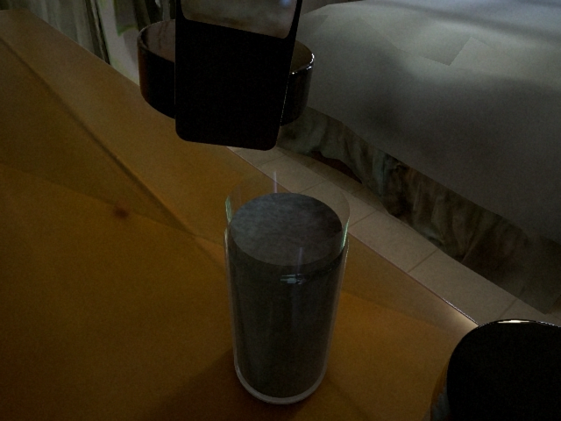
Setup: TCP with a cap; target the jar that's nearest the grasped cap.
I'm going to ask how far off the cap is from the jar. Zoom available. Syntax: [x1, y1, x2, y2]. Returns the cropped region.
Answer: [30, 40, 350, 360]
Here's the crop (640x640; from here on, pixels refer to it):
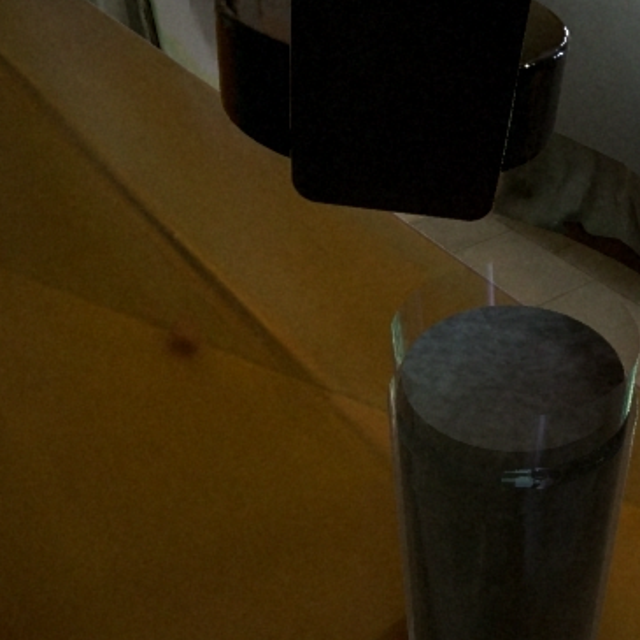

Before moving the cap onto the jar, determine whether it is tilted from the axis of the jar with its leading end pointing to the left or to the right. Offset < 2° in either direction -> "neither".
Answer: Left

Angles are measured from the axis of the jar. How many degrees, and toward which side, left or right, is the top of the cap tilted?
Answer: 7 degrees, right

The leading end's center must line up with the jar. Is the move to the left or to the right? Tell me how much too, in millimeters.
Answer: 17.5 mm right

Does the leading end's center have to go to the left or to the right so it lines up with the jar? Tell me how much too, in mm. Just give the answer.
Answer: 17.5 mm right

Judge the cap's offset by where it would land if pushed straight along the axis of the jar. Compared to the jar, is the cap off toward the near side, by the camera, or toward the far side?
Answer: Toward the far side, 7.2 mm.

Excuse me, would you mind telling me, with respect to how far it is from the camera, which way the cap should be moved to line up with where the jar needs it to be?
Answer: Nearer the camera

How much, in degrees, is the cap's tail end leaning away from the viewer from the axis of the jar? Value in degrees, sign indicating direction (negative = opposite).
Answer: -1

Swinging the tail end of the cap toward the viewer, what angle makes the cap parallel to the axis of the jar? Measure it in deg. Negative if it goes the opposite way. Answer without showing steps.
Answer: -1
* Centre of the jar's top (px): (513, 370)
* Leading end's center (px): (393, 103)
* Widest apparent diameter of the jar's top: 222 px
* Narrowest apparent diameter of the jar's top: 145 px
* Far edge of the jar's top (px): (507, 304)
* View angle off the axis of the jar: 50°
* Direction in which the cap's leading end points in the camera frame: [-0.15, 0.77, 0.62]
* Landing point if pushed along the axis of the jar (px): (408, 344)
